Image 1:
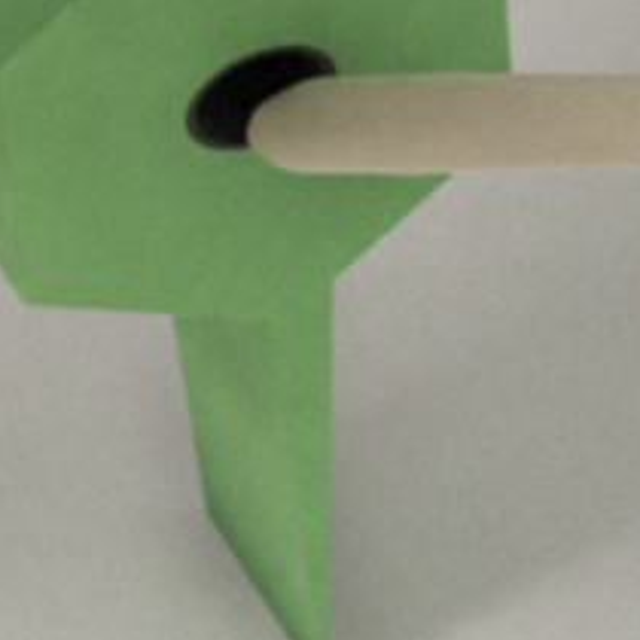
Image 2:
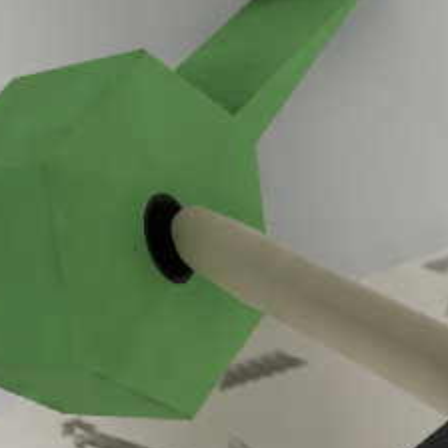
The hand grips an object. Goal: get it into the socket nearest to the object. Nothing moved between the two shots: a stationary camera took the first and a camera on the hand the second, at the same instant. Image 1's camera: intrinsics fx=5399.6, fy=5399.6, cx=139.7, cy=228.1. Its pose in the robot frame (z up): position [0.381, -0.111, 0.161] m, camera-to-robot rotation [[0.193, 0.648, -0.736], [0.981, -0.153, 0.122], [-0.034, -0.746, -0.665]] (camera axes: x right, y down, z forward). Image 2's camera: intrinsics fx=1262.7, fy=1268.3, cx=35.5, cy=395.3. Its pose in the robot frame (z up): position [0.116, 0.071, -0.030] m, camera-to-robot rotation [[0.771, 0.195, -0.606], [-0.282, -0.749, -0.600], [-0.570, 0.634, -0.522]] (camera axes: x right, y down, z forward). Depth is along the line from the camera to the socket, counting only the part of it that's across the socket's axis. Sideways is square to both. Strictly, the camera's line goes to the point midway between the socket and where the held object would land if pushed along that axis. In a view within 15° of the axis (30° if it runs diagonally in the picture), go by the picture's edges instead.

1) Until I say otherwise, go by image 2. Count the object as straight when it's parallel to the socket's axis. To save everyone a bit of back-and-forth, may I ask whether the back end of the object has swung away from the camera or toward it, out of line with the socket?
Toward

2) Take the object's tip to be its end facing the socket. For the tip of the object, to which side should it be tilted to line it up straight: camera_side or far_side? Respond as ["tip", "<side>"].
["tip", "camera_side"]

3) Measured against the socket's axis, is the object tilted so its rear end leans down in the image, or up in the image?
down

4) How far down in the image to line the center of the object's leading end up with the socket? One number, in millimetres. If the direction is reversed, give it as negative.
0

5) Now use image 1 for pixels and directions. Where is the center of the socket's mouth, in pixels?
[261, 98]

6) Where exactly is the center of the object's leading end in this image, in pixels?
[282, 125]

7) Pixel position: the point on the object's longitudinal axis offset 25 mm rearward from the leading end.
[414, 124]

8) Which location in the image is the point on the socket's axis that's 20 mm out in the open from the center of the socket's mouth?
[354, 227]

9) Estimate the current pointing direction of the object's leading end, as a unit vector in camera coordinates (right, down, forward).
[-0.44, -0.02, 0.90]

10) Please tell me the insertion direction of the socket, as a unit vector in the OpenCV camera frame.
[-0.40, -0.60, 0.69]

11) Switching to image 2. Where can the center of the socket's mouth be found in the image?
[170, 239]

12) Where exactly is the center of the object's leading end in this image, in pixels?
[190, 234]

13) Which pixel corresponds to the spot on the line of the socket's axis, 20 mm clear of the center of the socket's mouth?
[274, 230]

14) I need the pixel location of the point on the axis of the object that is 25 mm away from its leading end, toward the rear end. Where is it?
[241, 260]

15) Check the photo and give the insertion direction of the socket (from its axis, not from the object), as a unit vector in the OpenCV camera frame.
[-0.69, -0.02, 0.72]

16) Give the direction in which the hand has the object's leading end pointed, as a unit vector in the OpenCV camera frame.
[-0.17, -0.27, 0.95]

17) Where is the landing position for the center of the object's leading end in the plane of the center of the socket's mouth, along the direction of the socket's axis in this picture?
[171, 236]

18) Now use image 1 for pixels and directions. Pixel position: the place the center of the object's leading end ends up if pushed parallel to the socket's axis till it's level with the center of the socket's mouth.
[264, 100]

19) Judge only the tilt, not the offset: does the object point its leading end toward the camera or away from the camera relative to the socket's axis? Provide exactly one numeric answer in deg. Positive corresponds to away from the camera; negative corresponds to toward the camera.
+29
